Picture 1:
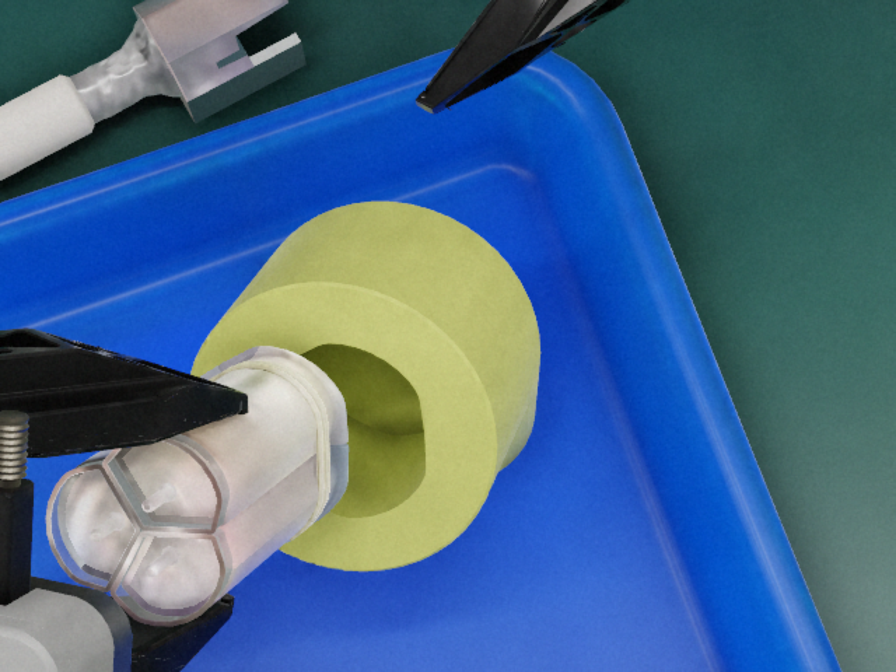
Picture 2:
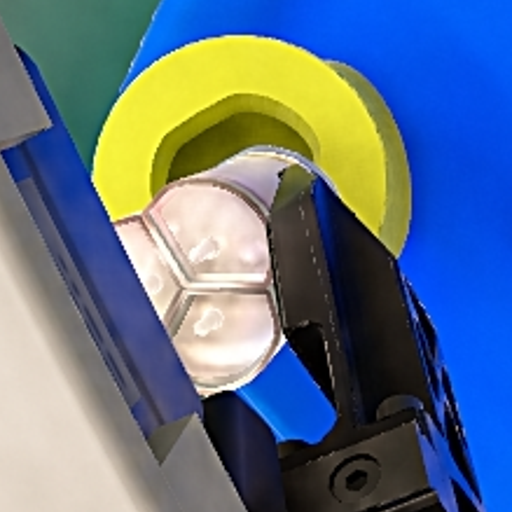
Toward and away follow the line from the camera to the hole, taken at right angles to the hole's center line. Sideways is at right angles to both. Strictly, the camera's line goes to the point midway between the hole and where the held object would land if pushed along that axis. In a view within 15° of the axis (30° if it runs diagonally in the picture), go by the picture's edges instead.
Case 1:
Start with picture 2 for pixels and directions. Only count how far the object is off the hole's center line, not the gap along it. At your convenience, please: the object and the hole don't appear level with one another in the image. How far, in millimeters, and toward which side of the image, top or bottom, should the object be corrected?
Toward the top, 11.9 mm
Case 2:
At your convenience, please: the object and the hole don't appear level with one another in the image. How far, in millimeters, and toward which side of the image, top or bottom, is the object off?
Toward the bottom, 11.9 mm
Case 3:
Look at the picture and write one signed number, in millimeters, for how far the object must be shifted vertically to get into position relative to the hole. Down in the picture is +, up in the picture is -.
-11.9 mm
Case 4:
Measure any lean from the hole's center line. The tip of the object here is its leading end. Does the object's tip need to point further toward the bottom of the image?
Yes
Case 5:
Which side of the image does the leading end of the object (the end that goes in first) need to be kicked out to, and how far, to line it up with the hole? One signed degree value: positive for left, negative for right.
10.2°
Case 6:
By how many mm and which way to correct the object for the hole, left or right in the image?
4.7 mm left
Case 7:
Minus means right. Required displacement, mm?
4.7 mm
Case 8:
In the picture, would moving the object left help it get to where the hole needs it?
Yes
